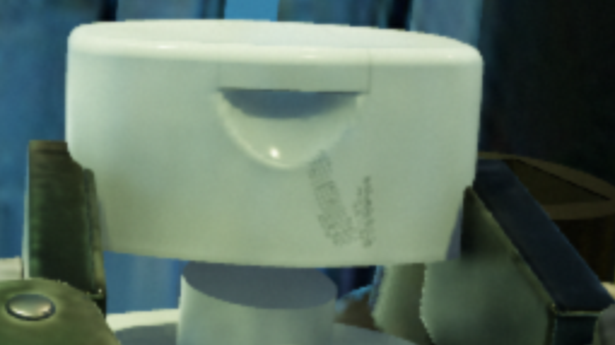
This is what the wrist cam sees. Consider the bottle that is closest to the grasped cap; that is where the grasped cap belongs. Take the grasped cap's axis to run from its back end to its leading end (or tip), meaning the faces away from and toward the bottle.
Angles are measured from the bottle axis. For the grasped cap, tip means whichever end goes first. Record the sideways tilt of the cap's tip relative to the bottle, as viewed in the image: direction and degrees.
Right, 2°
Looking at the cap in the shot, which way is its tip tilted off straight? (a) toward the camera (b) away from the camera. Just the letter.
a
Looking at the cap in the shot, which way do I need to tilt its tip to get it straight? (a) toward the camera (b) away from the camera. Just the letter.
b
